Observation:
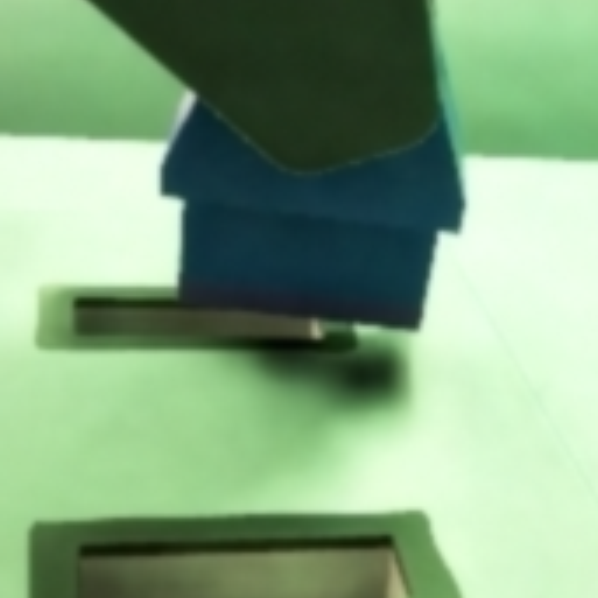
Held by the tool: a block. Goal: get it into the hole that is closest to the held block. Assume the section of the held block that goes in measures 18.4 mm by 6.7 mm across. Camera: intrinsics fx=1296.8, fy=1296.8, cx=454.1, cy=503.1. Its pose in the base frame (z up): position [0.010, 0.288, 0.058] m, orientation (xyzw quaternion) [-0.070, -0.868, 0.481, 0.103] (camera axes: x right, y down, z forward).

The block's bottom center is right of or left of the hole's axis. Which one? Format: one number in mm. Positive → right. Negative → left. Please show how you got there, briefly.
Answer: Bottom at (302, 294), hole at (198, 317)
Gap along the axis ≈ 3.6 mm
Pushed straight in, it lands at (300, 336)
Its miss has a component of 102.6 px right
Scale that way ≈ 12.8 px/mm
Offset = 102.6 / 12.8 = 8.0 mm
Answer: +8.0
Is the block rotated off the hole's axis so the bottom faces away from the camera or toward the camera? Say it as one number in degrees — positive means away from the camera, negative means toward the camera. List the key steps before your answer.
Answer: If it were straight, the block would be seen about 67° from end-on
It's seen about 57° from end-on
Its back end leans 67 - 57 = 10° toward the camera, so its bottom points away from the camera
Answer: +10
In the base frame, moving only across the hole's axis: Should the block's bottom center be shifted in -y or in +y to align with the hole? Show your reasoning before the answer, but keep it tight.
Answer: Move right ≈ -8.0 mm, along [-0.99, 0.10, 0.00]
Move away from the camera ≈ 2.7 mm, along [-0.10, -0.99, 0.00]
y: -8.0 × 0.1 + 2.7 × -0.99 = -3.5 mm
Answer: -y
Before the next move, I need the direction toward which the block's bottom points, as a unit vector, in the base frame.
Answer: [0.01, -0.18, -0.98]
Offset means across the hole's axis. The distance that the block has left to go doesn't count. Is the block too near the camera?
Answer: Yes
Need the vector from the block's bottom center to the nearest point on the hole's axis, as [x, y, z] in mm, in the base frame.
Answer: [7.7, -3.5, 0.0]
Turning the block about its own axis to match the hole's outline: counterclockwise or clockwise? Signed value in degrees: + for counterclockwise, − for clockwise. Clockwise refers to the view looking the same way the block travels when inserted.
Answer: +10
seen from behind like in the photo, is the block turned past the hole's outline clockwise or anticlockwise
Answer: clockwise
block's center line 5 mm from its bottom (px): (308, 238)
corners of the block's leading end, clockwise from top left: (188, 256), (420, 286), (420, 333), (176, 303)
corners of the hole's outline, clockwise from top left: (72, 296), (314, 300), (326, 338), (70, 336)
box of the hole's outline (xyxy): [70, 296, 326, 338]
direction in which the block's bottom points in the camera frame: [-0.16, 0.74, 0.65]
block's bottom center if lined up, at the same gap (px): (199, 275)
